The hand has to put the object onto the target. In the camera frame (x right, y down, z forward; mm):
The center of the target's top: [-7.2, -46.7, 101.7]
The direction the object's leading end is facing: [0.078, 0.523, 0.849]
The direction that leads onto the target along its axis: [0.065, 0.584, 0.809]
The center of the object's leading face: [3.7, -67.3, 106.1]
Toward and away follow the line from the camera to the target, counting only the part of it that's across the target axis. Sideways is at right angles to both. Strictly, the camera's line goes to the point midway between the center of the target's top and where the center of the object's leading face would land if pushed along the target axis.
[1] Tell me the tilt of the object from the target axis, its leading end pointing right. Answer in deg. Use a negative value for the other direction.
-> 1
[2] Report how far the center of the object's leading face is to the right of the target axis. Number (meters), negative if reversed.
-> 0.0124
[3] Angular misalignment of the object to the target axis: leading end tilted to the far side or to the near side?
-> Far side
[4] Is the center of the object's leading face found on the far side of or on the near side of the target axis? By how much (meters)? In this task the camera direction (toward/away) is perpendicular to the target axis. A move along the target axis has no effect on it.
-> Far side, 0.0188 m
